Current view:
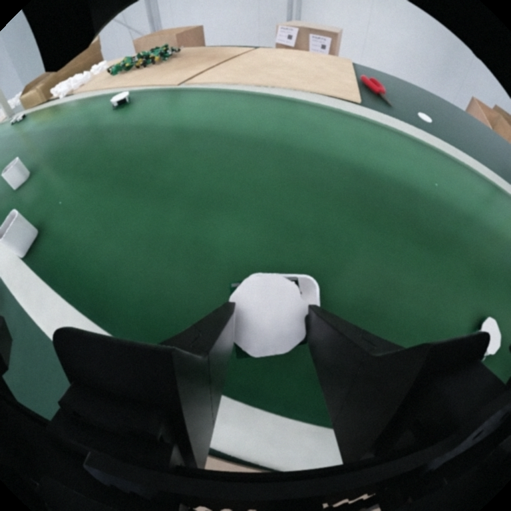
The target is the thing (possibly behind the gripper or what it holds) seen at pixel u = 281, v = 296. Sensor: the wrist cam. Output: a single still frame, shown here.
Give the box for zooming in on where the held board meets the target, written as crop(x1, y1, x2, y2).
crop(180, 210, 390, 420)
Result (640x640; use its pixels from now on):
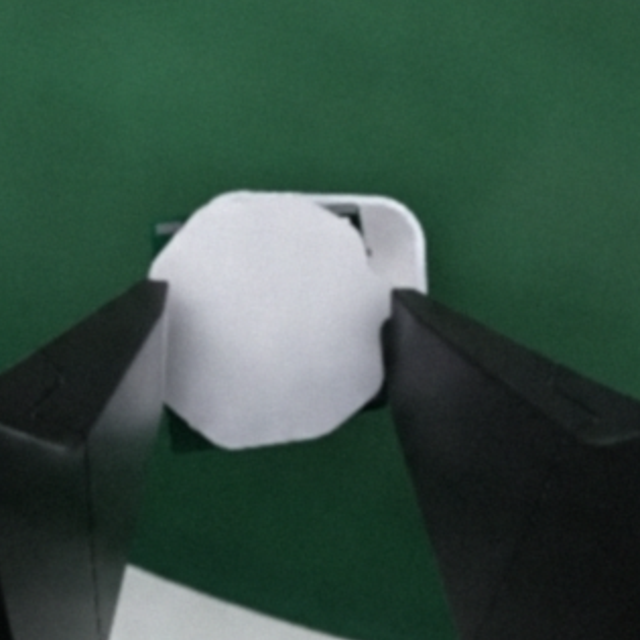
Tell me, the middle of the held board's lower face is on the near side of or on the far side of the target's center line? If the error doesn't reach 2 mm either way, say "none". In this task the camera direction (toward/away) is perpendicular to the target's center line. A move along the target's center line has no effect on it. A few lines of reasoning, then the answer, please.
Lower end at (268, 323), target at (309, 264)
Gap along the axis ≈ 7.4 mm
Pushed straight on, it lands at (266, 333)
Its miss has a component of 77.7 px to the near side
Scale that way ≈ 5.49 px/mm
Offset = 77.7 / 5.49 = 14.2 mm
Answer: Near side
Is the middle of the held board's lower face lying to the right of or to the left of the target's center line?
Left
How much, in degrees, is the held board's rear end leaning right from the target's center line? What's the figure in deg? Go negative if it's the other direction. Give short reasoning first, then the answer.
Lower end at (268, 323)
10 mm back along its center line: (277, 316)
If it were straight, that would be at (271, 309)
The difference has a component of 7.6 px right
At about 6.7 px/mm, that's 7.6 / 6.7 = 1.1 mm
Its rear end leans asin(1.1 / 10) = 6° that way, so its lower end points left
Answer: 6
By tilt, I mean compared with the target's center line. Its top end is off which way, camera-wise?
Toward the camera.
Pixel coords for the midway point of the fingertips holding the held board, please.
(264, 315)
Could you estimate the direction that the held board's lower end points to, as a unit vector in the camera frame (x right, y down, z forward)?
[-0.08, 0.36, 0.93]
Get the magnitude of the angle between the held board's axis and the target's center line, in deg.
8
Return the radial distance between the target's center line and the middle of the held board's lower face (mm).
14.7
